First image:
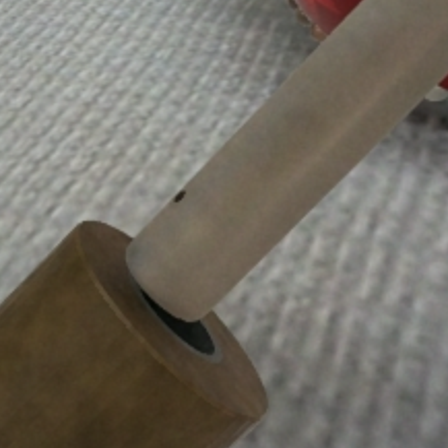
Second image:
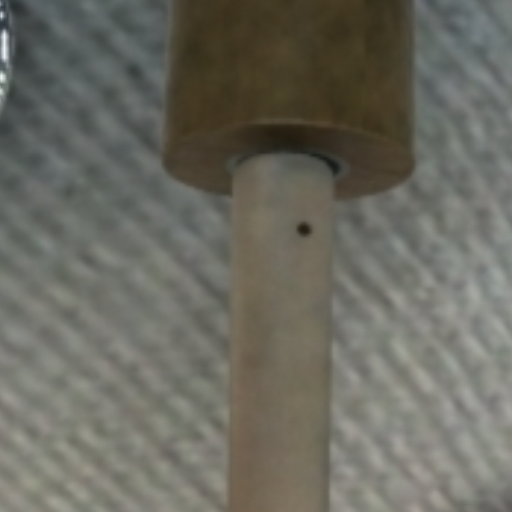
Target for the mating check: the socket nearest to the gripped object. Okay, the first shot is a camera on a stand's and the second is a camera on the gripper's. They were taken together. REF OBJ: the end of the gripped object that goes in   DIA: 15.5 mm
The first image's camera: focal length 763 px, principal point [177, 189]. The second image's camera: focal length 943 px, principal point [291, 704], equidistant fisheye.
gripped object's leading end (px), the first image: [156, 290]
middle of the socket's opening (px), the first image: [175, 312]
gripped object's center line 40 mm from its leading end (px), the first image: [349, 93]
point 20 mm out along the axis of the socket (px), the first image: [265, 224]
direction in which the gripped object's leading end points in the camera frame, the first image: [-0.69, 0.71, 0.15]
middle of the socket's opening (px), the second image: [288, 167]
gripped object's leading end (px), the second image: [283, 163]
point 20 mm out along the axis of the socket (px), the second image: [285, 282]
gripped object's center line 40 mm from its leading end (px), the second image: [279, 412]
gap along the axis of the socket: 2.2 mm
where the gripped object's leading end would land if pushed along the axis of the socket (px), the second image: [283, 151]
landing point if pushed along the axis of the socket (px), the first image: [146, 299]
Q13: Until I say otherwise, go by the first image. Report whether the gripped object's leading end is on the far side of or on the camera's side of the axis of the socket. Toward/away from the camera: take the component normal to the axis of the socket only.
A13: camera's side
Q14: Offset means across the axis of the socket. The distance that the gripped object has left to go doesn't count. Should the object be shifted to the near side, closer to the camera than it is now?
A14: No
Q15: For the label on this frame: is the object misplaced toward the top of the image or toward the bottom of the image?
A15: Top
